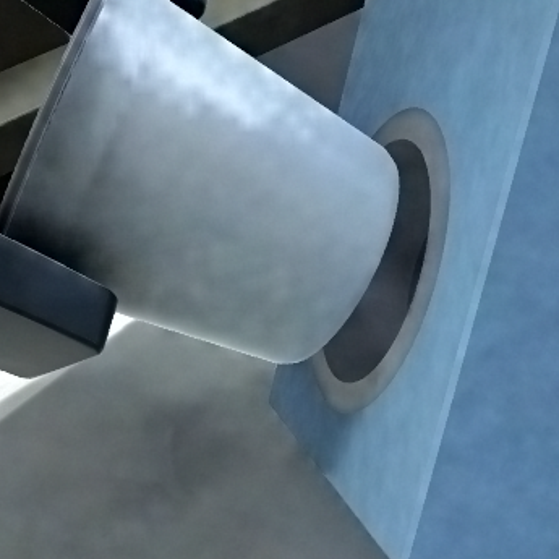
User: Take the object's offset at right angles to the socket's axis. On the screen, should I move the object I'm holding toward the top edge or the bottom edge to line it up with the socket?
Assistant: top
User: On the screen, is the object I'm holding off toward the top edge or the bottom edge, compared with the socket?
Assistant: bottom
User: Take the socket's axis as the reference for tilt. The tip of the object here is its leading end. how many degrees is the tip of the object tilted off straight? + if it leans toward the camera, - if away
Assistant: -3.2°
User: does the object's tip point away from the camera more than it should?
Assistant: yes
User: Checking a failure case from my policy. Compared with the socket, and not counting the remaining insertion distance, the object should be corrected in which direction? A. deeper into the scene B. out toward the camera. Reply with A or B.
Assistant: A
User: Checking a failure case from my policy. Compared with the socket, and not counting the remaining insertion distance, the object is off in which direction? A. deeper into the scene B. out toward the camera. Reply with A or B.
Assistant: B
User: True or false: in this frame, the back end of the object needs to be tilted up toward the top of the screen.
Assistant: False
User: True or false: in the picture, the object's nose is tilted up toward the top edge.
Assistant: False
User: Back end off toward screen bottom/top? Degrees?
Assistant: Toward screen top, 11.9°
